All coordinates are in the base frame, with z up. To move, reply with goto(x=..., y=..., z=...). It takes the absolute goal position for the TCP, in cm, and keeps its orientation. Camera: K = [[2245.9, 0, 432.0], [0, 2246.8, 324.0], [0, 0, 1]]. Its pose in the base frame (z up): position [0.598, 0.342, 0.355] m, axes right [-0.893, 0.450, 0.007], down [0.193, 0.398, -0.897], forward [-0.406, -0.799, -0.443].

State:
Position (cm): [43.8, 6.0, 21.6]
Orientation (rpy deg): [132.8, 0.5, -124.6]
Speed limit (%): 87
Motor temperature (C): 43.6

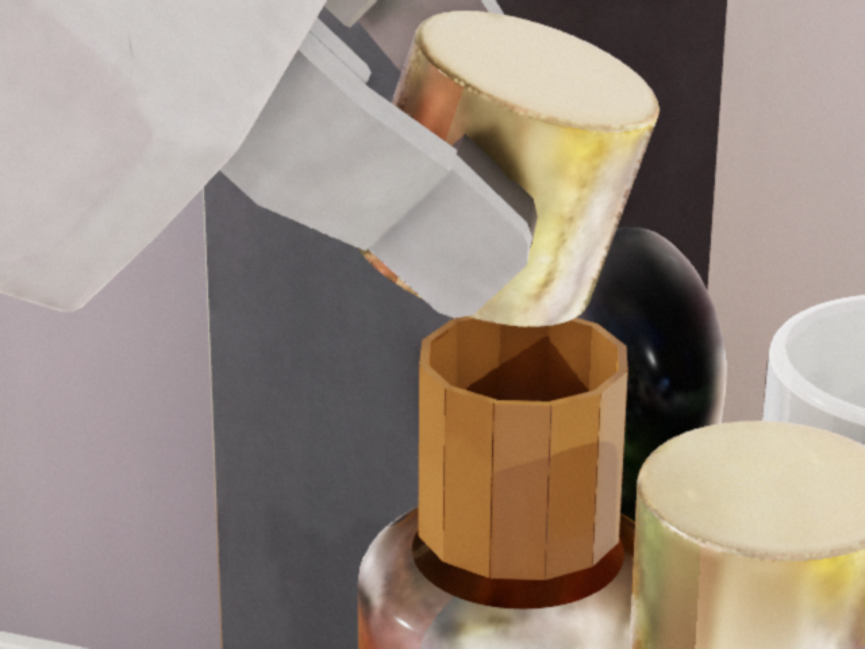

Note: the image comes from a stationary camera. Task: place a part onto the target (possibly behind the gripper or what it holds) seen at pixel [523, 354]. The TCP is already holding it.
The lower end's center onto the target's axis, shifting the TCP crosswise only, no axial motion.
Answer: goto(x=43.1, y=6.5, z=21.6)
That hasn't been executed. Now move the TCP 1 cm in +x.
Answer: goto(x=44.8, y=6.0, z=21.6)
